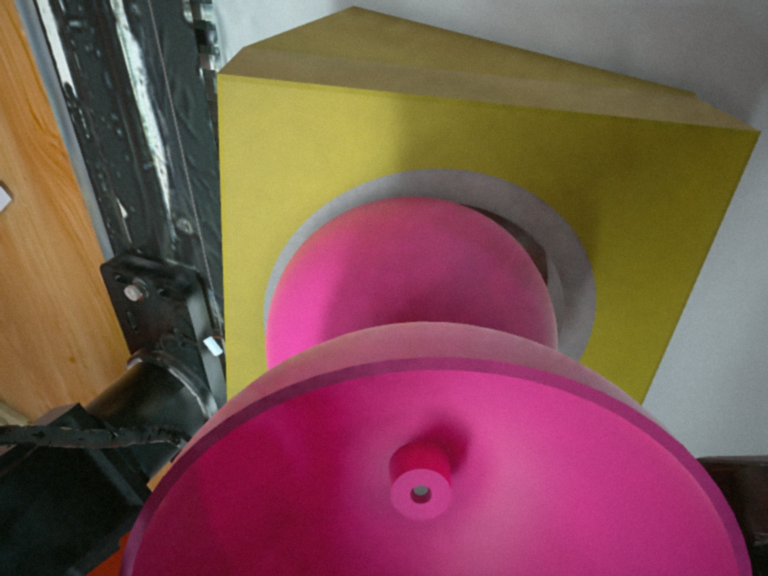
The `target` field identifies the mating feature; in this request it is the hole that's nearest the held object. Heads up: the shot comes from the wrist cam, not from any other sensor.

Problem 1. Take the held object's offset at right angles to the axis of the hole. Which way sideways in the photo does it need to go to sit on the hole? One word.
right
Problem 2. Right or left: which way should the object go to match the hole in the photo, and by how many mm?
Right, 6.5 mm
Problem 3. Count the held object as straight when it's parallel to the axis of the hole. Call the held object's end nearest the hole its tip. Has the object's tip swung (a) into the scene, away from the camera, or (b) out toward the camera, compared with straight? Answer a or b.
a
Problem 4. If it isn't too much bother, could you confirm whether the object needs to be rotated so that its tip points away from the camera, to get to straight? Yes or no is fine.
No
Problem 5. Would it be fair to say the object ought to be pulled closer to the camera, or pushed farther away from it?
pushed
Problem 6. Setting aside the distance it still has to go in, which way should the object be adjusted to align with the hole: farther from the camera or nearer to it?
Farther
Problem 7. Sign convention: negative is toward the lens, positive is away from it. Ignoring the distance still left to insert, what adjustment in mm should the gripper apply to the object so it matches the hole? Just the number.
5.4
